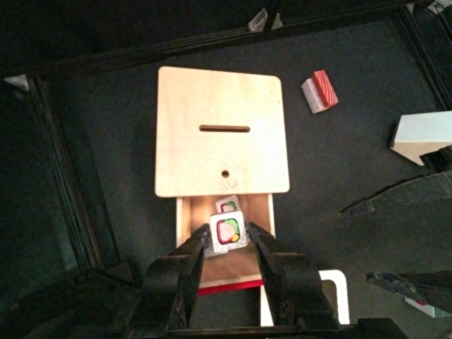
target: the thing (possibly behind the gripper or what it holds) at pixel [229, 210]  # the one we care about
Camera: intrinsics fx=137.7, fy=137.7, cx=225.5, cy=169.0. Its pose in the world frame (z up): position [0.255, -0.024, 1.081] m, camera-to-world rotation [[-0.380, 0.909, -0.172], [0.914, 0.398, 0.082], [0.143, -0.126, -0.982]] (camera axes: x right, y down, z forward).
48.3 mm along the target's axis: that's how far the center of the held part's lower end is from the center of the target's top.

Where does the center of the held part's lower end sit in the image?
(226, 227)

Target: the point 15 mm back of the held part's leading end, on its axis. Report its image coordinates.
(227, 229)

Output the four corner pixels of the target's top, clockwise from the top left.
(215, 202), (236, 195), (243, 217), (221, 225)

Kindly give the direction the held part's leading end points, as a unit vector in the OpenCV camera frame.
[-0.07, 0.24, 0.97]

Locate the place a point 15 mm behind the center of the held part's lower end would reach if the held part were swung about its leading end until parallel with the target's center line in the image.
(228, 231)

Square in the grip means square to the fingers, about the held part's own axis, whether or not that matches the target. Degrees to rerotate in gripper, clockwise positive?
+6°

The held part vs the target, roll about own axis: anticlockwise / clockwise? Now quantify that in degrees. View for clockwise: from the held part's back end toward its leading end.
9° clockwise

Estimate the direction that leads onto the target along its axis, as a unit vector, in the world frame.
[0.00, 0.00, -1.00]

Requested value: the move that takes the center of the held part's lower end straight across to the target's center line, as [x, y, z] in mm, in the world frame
[-16.0, 6.0, 0.0]

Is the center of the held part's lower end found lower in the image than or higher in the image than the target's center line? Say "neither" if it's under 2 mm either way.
Lower

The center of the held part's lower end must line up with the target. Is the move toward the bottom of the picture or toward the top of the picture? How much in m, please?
0.0125 m up
